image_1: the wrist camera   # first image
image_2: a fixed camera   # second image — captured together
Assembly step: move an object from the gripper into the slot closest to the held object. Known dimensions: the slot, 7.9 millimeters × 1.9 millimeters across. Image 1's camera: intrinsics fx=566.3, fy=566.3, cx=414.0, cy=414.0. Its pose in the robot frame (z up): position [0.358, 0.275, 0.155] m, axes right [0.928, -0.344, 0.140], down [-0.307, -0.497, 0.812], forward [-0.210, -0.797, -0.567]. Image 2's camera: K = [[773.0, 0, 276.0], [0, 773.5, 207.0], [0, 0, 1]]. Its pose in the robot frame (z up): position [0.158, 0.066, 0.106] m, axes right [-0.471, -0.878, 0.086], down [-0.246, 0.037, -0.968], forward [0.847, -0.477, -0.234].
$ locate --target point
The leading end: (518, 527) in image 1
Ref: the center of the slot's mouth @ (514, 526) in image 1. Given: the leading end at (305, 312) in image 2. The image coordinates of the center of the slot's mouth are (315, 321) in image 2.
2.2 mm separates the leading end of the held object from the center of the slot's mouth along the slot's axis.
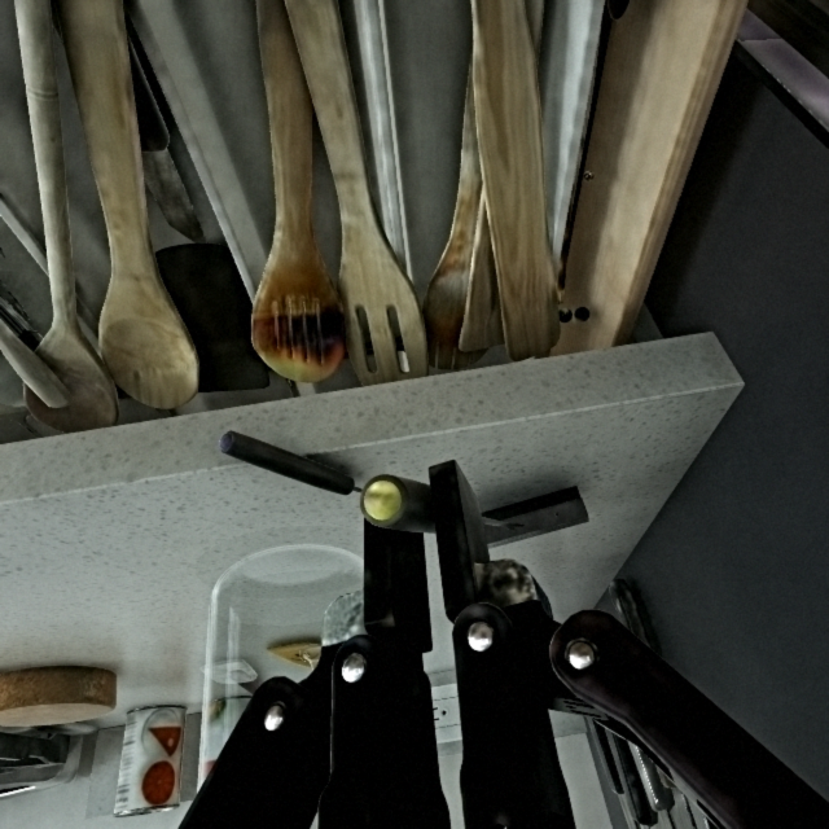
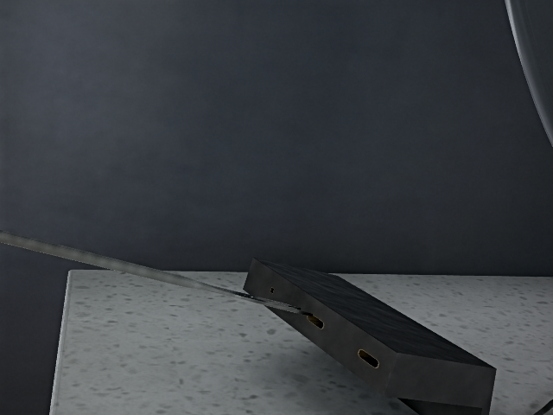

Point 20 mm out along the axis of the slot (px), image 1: (509, 523)
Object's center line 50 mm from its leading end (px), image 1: (506, 524)
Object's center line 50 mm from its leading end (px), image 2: (142, 271)
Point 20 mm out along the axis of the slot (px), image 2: (253, 309)
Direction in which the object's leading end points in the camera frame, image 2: [0.80, 0.27, 0.54]
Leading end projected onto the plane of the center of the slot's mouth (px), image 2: (312, 313)
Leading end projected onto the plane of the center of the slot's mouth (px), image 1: (519, 527)

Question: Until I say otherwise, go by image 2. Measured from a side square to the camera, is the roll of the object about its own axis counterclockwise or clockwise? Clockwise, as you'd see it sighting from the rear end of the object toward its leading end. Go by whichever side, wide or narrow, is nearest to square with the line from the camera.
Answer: Clockwise

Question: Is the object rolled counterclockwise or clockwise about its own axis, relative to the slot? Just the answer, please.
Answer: Counterclockwise

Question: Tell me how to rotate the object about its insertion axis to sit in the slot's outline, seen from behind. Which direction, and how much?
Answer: Clockwise, 6 degrees

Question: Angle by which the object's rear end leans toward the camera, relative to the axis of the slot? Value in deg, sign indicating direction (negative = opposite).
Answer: 2

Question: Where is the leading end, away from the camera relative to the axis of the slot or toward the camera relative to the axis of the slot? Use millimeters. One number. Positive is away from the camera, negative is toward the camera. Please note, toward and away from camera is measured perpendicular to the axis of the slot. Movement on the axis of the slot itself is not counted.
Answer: 2.0

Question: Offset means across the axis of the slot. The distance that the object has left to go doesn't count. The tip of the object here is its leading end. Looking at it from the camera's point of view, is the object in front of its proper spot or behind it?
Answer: behind

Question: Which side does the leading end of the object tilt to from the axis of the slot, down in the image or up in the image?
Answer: Down

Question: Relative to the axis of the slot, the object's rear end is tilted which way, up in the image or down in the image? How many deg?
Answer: Up, 3 degrees

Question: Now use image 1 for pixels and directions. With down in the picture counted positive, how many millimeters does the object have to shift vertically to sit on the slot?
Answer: -0.7 mm

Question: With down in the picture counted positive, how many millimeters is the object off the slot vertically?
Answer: 0.7 mm
